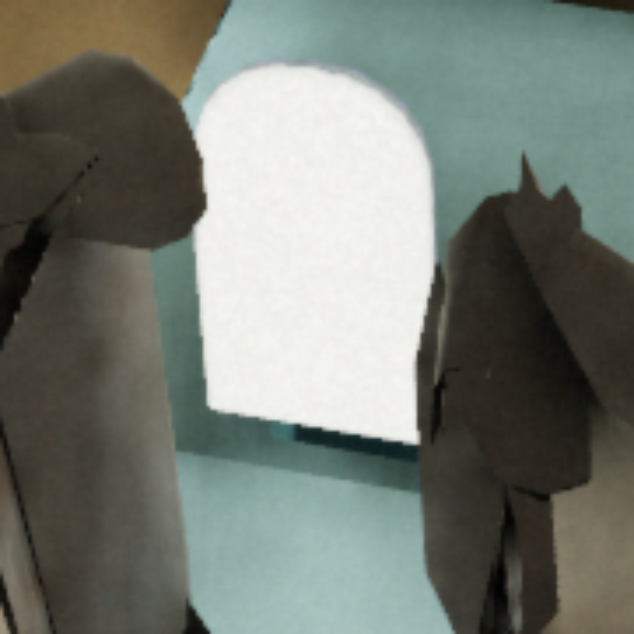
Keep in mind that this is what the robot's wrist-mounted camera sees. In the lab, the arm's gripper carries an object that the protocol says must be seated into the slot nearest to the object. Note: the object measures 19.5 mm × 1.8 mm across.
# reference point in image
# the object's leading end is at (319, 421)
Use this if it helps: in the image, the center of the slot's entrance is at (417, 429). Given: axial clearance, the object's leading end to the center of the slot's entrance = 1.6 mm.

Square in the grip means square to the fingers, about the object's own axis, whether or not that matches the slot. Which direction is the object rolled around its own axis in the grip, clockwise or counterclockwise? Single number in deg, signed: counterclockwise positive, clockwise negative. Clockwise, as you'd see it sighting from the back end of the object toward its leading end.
-13
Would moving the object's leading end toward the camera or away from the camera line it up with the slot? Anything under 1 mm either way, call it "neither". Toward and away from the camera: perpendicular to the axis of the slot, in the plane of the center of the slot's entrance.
neither
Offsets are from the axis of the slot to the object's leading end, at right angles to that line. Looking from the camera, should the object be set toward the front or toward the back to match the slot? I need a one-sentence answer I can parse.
It should be set toward the back.
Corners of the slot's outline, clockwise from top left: (288, 375), (565, 422), (552, 486), (267, 436)
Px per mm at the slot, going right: 11.4
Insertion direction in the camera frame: [-0.03, 0.63, 0.78]
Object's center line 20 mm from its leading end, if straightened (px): (316, 250)
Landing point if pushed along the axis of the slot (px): (319, 433)
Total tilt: 1°
